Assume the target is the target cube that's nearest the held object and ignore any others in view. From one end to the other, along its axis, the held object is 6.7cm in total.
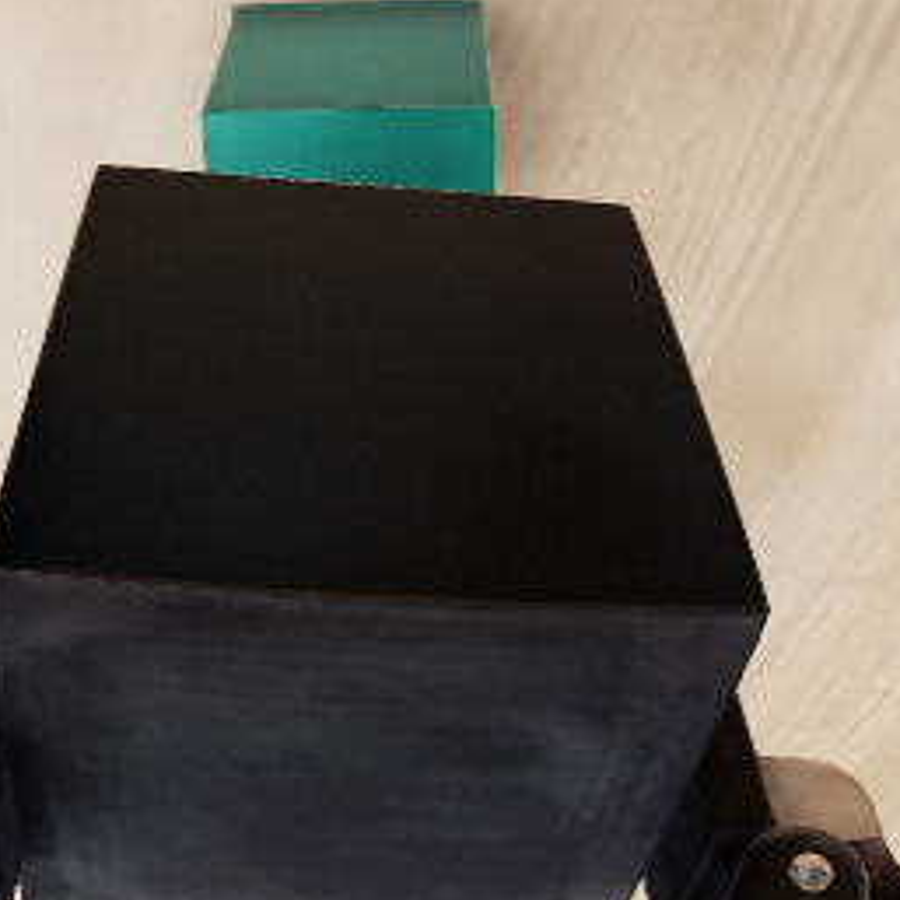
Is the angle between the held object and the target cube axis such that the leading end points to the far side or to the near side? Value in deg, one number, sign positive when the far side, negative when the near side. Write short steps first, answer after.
Leading end at (340, 394)
50 mm back along its center line: (343, 689)
If it were straight, that would be at (312, 681)
The difference has a component of 5.9 px to the far side
At about 5.98 px/mm, that's 5.9 / 5.98 = 1.0 mm
Its back end leans asin(1.0 / 50) = 1° that way, so its leading end points to the near side
Answer: -1
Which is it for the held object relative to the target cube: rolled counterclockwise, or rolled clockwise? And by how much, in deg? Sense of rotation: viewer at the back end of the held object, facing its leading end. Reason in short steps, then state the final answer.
Across its leading end, its midline runs from (94, 374) to (581, 409)
Matched to the target cube, that would run from (97, 402) to (585, 381)
So it's rolled about 8° clockwise
Answer: clockwise, 8°
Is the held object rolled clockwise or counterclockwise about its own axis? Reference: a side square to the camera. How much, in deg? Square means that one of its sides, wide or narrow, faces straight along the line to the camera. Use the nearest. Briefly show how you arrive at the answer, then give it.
Across its leading end, its midline runs from (94, 374) to (581, 409)
Square to the camera, that would run from (96, 394) to (585, 389)
So it's rolled about 6° clockwise
Answer: clockwise, 6°
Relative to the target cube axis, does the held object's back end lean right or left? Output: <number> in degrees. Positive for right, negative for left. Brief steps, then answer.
Leading end at (340, 394)
50 mm back along its center line: (343, 689)
If it were straight, that would be at (312, 681)
The difference has a component of 31.7 px right
At about 9.54 px/mm, that's 31.7 / 9.54 = 3.3 mm
Its back end leans asin(3.3 / 50) = 4° that way, so its leading end points left
Answer: 4
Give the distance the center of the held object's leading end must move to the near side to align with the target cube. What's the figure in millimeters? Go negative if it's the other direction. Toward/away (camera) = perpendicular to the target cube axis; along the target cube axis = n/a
2.4
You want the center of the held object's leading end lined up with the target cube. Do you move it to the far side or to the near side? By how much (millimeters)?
near side, 2.4 mm
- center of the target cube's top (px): (352, 242)
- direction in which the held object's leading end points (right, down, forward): [0.00, -0.49, 0.87]
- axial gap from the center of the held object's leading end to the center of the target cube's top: 35.5 mm
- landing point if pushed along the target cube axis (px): (353, 255)
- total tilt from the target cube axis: 4°
